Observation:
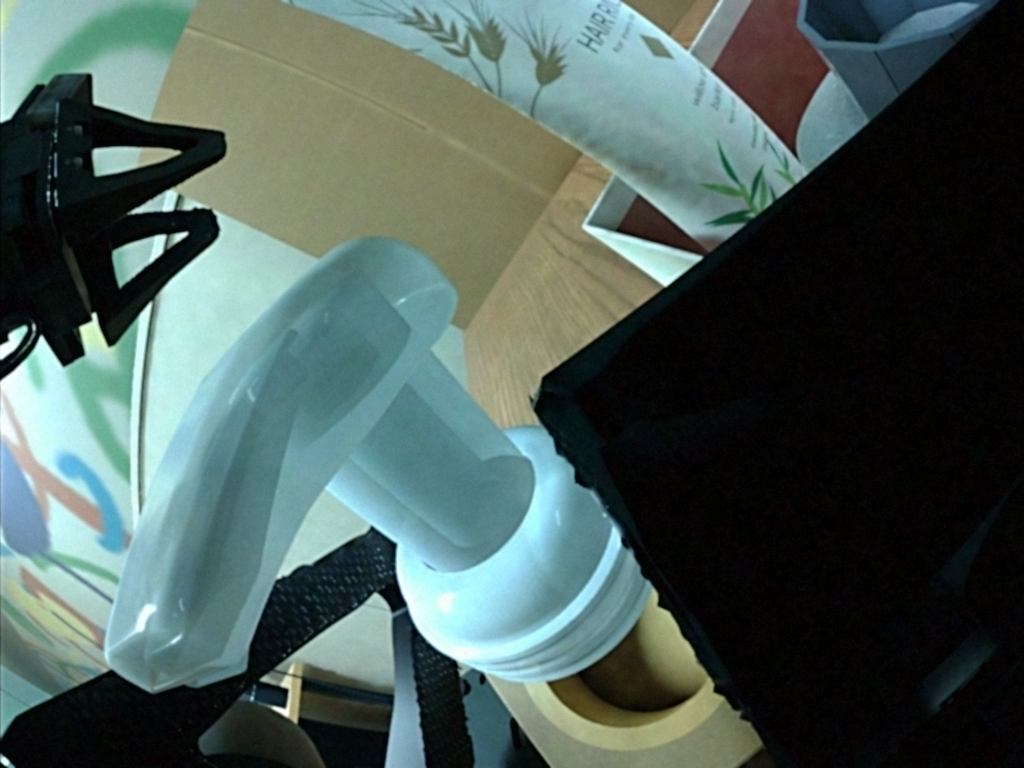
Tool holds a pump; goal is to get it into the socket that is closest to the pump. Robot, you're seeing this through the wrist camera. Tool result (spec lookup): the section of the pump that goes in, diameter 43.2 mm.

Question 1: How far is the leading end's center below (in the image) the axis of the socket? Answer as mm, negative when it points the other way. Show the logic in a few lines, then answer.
Leading end at (545, 568), socket at (621, 634)
Gap along the axis ≈ 27.9 mm
Pushed straight in, it lands at (601, 581)
Its miss has a component of 51.6 px toward the top of the picture
Scale that way ≈ 4.25 px/mm
Offset = 51.6 / 4.25 = 12.1 mm
So: -12.1

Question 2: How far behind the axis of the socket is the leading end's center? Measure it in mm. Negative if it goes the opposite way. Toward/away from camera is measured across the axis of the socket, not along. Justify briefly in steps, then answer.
Leading end at (545, 568), socket at (621, 634)
Gap along the axis ≈ 27.9 mm
Pushed straight in, it lands at (601, 581)
Its miss has a component of 26.3 px away from the viewer
Scale that way ≈ 4.1 px/mm
Offset = 26.3 / 4.1 = 6.4 mm
So: 6.4

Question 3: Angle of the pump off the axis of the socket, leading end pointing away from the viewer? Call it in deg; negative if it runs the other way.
-7

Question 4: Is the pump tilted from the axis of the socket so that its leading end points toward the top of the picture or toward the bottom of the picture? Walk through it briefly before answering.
Leading end at (545, 568)
50 mm back along its center line: (333, 377)
If it were straight, that would be at (303, 486)
The difference has a component of 126.8 px toward the top of the picture
At about 8.82 px/mm, that's 126.8 / 8.82 = 14.4 mm
Its rear end leans asin(14.4 / 50) = 17° that way, so its leading end points toward the bottom of the picture
So: down
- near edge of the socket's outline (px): (720, 640)
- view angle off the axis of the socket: 19 degrees
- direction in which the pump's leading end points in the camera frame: [0.55, 0.68, 0.49]
